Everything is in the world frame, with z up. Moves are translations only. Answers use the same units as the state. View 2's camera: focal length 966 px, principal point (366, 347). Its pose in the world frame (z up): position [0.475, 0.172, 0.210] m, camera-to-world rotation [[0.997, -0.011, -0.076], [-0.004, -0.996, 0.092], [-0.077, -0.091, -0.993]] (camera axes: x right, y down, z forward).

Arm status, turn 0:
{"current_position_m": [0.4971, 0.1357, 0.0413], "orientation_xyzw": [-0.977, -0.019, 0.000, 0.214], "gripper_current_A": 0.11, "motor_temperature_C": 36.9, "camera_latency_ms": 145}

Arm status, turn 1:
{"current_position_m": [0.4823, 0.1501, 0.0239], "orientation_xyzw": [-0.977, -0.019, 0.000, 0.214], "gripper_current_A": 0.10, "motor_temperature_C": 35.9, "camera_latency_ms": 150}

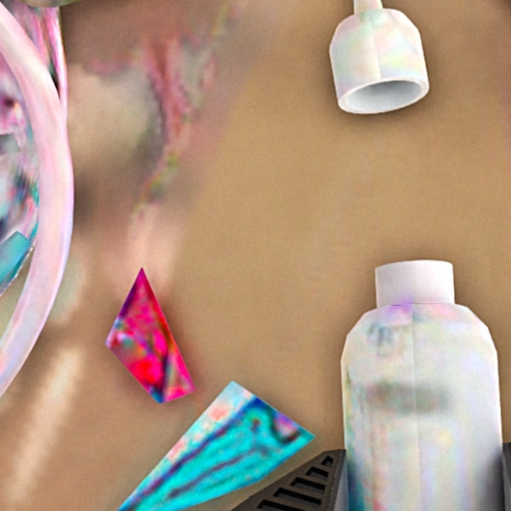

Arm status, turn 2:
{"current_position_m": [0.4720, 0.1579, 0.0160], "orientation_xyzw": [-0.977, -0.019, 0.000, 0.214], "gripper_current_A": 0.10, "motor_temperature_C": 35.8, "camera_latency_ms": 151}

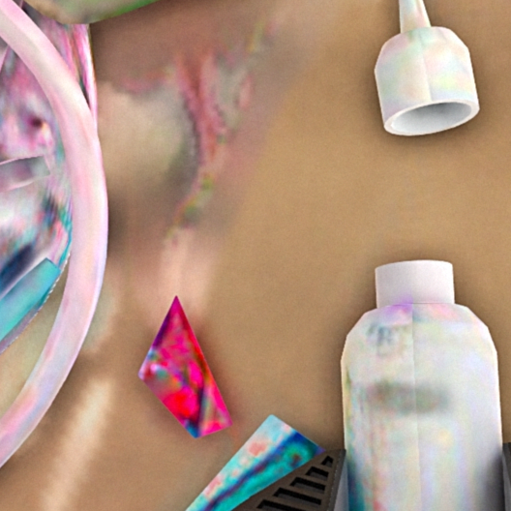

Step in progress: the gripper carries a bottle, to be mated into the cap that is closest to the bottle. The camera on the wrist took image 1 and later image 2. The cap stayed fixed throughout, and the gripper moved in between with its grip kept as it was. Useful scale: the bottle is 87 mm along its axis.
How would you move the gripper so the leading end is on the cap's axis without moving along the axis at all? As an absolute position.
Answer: [0.4809, 0.1594, 0.0142]
